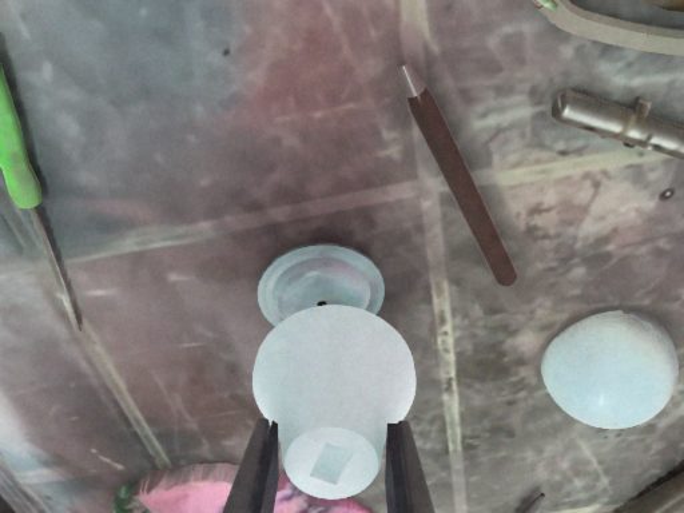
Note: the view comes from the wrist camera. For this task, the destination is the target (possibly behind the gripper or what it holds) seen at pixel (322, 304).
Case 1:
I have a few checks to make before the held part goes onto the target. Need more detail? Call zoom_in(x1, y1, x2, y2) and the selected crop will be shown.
zoom_in(130, 163, 480, 513)
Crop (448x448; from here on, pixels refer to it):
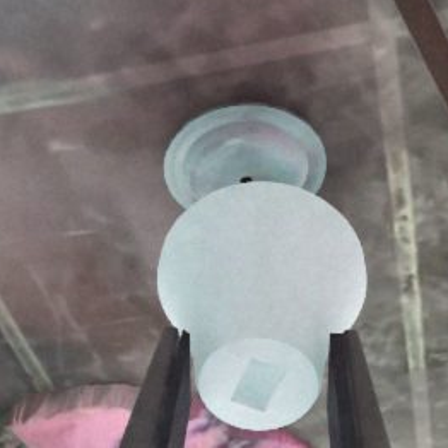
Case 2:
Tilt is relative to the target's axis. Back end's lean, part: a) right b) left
b
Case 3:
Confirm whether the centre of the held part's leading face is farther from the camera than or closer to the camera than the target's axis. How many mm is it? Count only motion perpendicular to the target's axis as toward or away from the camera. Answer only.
8 mm farther
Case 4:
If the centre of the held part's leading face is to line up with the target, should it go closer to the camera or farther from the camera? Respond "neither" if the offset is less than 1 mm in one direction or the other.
Closer
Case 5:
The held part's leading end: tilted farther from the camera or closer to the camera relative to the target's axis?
Farther
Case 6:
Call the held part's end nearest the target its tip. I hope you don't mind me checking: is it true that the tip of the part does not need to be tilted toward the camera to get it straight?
No
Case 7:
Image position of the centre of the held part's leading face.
(262, 268)
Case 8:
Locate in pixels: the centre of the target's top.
(246, 181)
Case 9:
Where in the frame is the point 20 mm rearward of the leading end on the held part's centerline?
(260, 312)
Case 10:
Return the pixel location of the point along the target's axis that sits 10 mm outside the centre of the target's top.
(247, 204)
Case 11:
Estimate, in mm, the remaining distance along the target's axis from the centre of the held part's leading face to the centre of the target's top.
28 mm
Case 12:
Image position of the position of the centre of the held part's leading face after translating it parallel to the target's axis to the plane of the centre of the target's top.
(256, 198)
